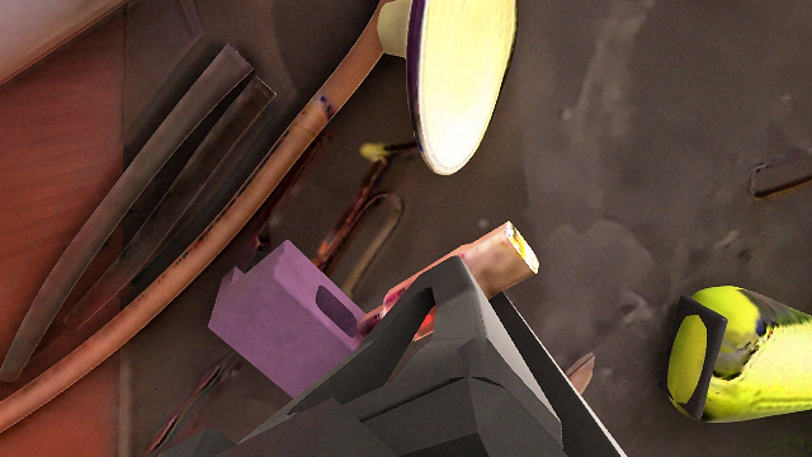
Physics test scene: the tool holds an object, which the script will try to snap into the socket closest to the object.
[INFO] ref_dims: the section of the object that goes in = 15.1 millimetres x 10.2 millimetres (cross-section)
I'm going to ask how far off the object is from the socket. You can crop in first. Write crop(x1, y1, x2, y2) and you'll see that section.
crop(280, 190, 530, 440)
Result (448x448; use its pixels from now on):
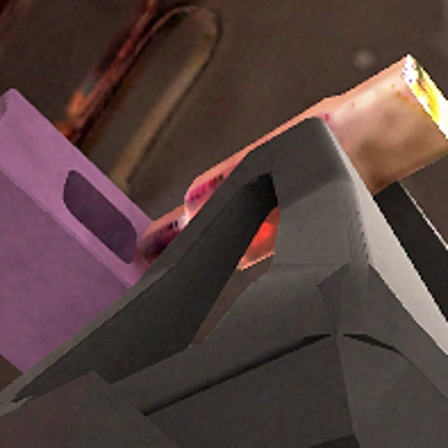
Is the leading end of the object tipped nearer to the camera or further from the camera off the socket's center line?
further
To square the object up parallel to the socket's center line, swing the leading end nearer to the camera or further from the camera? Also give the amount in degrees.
nearer, 11°
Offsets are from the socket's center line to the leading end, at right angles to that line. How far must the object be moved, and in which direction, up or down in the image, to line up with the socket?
12.3 mm up
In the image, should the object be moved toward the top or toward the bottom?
Top
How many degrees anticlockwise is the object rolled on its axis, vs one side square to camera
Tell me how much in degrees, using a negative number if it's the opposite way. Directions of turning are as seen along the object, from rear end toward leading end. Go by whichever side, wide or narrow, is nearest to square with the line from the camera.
17
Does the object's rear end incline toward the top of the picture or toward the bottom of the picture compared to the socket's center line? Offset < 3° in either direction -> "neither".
down
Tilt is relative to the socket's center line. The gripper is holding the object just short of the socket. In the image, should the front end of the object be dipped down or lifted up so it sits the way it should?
down
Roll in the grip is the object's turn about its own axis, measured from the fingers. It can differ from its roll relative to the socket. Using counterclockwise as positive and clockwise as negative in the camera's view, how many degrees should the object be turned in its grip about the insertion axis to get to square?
+11°
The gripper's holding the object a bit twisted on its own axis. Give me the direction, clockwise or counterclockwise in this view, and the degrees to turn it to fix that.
Counterclockwise, 11°
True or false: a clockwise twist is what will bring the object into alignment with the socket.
False
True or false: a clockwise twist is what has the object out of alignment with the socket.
True
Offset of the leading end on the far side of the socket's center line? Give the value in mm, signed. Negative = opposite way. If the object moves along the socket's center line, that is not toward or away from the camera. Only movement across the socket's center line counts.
6.0
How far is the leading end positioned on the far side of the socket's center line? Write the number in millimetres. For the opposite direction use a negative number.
6.0
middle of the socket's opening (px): (101, 216)
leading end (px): (163, 255)
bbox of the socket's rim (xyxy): [59, 163, 138, 271]
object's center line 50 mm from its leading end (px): (386, 124)
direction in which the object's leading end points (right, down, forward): [-0.74, 0.50, 0.45]
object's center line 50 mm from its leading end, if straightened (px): (384, 94)
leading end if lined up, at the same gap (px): (112, 208)
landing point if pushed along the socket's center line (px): (152, 263)
